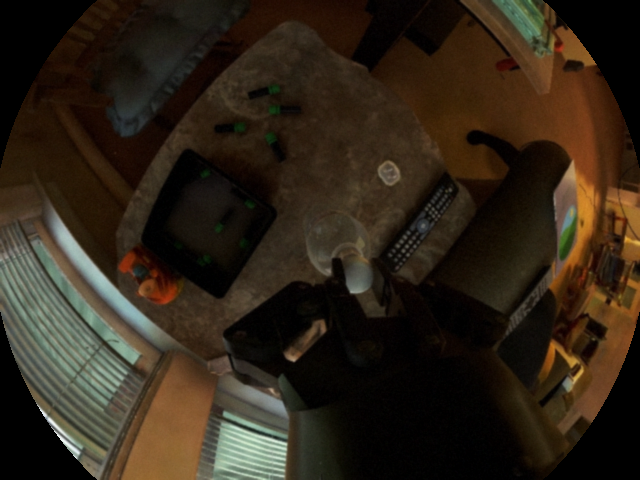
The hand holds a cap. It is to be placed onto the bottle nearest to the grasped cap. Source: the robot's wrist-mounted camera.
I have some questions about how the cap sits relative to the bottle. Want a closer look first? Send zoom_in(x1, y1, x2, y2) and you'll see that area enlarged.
zoom_in(310, 210, 410, 310)
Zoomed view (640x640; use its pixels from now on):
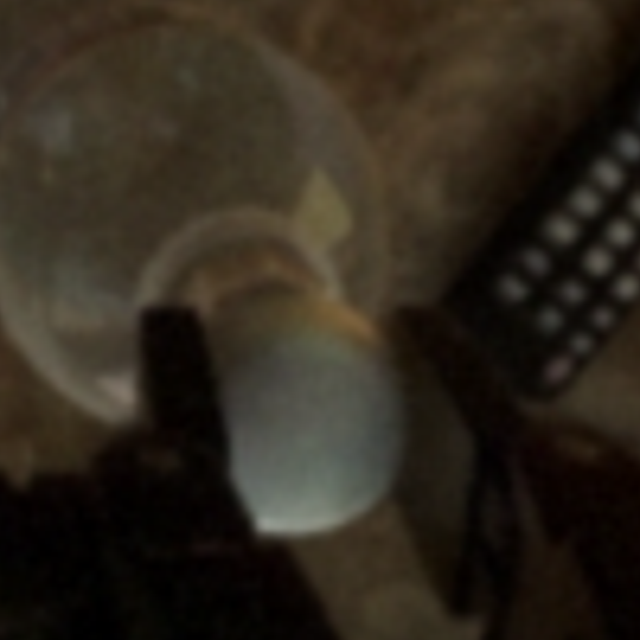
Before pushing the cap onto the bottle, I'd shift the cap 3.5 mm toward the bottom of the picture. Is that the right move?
No. That move goes the wrong way. Tilt the cap's tail end 6° to the right, pivoting on its leading end. Shift the cap 3.5 mm toward the top of the picture. Then push it straight on.
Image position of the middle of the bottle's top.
[265, 346]
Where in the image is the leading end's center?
[288, 400]
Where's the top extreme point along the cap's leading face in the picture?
[293, 293]
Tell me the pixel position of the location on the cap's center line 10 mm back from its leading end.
[302, 432]
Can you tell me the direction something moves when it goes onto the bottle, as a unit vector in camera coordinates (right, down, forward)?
[-0.11, -0.25, 0.96]
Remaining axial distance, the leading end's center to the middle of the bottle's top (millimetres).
9.4 mm
